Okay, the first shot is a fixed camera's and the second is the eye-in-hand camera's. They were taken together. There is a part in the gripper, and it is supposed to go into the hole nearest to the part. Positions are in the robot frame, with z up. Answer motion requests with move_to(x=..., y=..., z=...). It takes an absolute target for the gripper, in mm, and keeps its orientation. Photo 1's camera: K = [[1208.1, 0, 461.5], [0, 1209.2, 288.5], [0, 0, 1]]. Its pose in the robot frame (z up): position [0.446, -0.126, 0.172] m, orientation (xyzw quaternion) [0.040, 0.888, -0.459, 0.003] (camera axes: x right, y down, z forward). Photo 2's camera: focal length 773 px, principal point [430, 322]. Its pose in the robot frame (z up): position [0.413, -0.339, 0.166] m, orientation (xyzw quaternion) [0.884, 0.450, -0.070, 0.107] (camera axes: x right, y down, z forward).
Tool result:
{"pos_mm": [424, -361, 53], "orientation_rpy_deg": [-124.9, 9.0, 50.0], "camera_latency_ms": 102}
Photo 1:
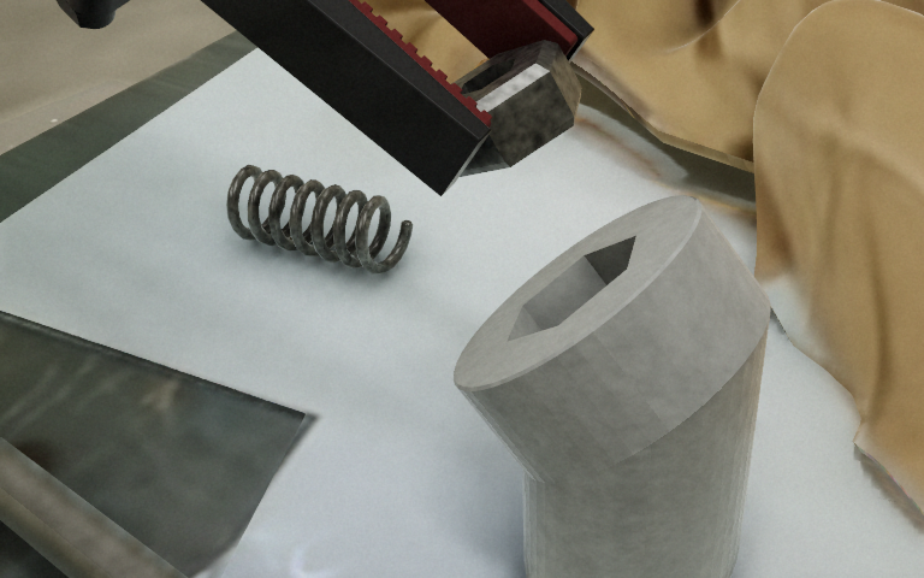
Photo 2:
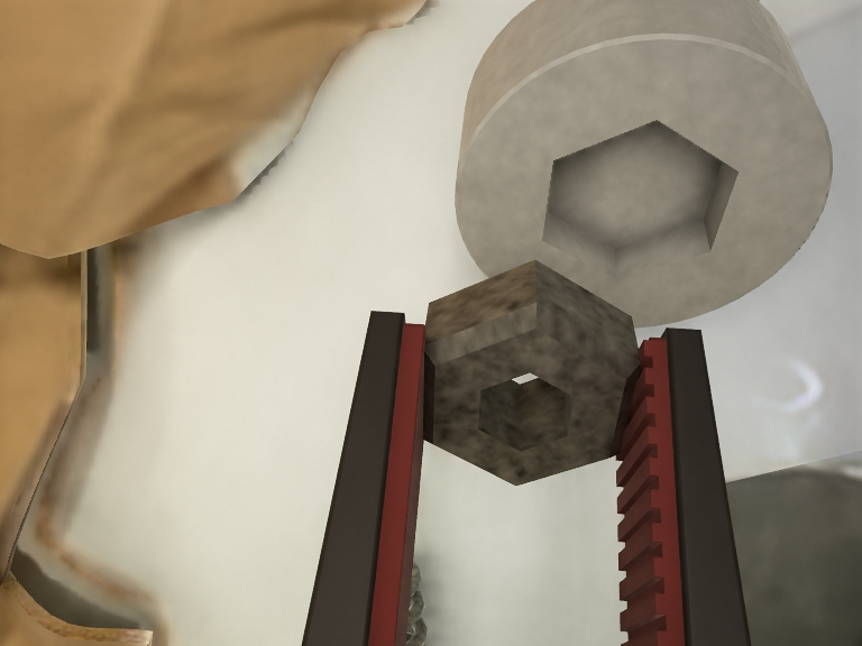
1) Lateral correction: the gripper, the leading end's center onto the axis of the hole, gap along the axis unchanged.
move_to(x=433, y=-344, z=54)
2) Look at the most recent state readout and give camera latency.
102 ms
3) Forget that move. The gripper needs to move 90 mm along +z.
move_to(x=424, y=-361, z=143)
